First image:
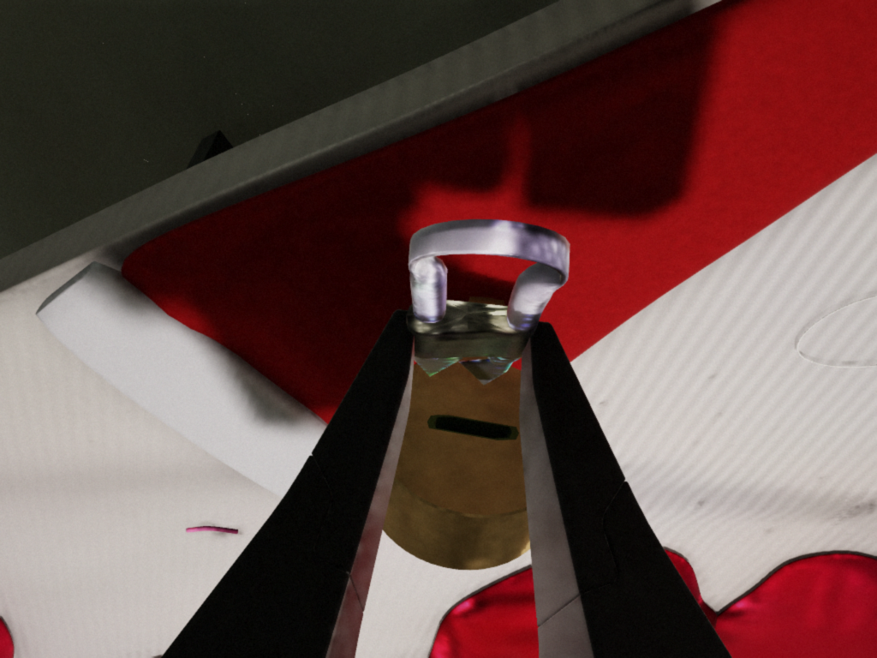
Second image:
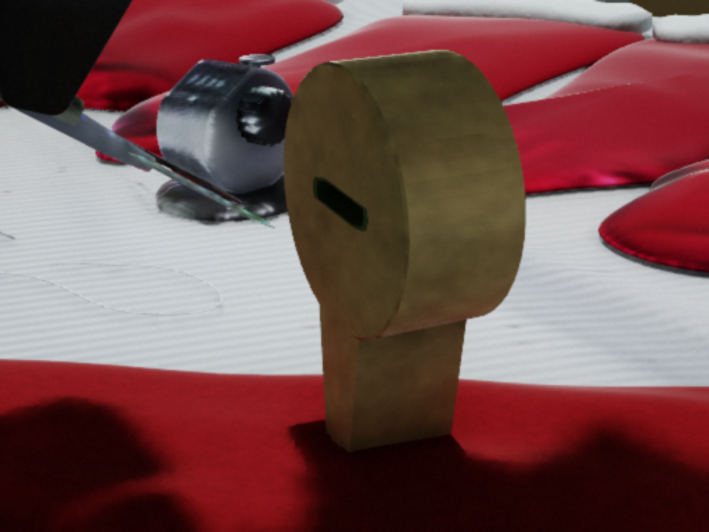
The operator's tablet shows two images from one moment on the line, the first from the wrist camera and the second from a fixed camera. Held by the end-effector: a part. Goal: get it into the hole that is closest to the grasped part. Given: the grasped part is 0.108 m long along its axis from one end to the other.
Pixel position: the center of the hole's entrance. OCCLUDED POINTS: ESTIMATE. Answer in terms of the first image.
[473, 427]
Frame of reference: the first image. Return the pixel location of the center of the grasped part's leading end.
[457, 380]
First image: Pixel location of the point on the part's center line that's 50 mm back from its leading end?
[467, 338]
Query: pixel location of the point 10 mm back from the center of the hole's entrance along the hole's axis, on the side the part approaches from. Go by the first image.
[478, 403]
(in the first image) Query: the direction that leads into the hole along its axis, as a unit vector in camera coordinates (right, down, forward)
[-0.12, 0.72, 0.68]
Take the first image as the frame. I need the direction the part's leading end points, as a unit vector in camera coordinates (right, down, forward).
[-0.02, 0.23, 0.97]
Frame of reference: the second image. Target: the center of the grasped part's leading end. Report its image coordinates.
[263, 218]
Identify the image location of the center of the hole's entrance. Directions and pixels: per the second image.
[339, 202]
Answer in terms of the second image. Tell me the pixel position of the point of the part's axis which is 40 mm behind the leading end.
[89, 129]
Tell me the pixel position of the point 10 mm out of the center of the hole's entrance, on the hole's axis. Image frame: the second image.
[294, 209]
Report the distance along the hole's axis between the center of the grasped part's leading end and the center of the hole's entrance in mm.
19.8 mm
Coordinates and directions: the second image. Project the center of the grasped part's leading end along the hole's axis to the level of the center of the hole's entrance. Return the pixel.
[355, 203]
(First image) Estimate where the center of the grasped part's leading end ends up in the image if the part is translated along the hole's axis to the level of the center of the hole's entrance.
[447, 429]
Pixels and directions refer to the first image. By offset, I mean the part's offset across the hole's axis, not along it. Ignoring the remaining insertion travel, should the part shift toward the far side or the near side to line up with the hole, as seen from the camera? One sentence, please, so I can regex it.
It should shift toward the far side.
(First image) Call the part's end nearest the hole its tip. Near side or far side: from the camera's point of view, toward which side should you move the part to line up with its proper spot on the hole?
Far side
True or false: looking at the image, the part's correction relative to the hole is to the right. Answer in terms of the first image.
True
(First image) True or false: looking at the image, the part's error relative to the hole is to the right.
False
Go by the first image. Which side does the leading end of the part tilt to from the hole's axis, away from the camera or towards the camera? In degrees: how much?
away, 34 deg
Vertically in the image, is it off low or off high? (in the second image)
Low
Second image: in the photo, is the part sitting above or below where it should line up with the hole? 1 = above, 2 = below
2
